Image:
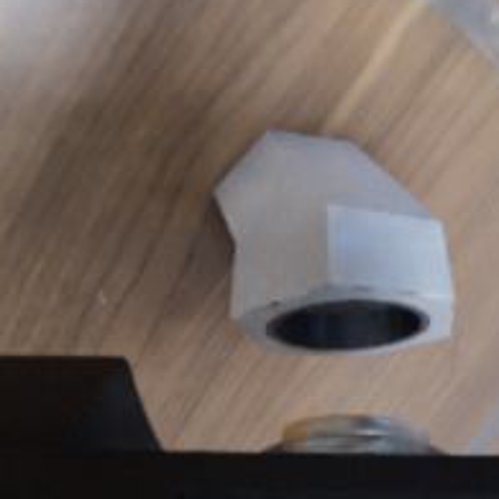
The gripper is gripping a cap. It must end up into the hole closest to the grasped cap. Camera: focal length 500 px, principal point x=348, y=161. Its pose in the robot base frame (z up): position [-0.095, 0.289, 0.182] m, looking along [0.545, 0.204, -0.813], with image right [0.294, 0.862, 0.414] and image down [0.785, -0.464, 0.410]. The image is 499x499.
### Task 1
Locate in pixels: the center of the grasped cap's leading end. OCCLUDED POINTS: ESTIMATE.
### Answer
x=356, y=432
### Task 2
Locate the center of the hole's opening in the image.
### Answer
x=348, y=328
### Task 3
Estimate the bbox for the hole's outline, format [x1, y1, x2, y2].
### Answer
[274, 303, 422, 349]
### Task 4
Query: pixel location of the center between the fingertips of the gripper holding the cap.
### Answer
x=350, y=456
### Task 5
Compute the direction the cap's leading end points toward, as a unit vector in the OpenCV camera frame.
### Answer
[0.03, -0.76, 0.65]
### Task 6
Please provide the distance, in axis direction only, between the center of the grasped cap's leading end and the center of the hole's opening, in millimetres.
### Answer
28.0 mm
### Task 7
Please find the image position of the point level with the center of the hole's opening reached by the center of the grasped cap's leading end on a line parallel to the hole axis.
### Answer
x=351, y=330
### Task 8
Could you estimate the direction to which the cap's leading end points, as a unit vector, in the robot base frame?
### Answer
[-0.24, 0.51, -0.83]
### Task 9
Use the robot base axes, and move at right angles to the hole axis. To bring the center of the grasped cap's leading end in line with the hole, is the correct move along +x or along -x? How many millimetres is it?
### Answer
-x, 1.9 mm
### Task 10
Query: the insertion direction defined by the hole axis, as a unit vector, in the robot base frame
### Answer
[-0.34, 0.45, -0.82]
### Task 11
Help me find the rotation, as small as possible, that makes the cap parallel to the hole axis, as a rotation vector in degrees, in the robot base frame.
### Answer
[-3, 5, 4]
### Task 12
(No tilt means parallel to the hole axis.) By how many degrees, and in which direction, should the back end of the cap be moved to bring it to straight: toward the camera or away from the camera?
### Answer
5°, away from the camera
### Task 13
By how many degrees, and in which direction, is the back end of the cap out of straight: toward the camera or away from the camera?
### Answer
5°, toward the camera
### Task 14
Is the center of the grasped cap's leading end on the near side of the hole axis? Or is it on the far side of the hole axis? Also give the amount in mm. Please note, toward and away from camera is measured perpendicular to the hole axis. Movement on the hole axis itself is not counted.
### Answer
Hard to tell from this view: probably between 7.0 mm to the near side and 4.0 mm to the far side. I'd look again from closer, or from another side.
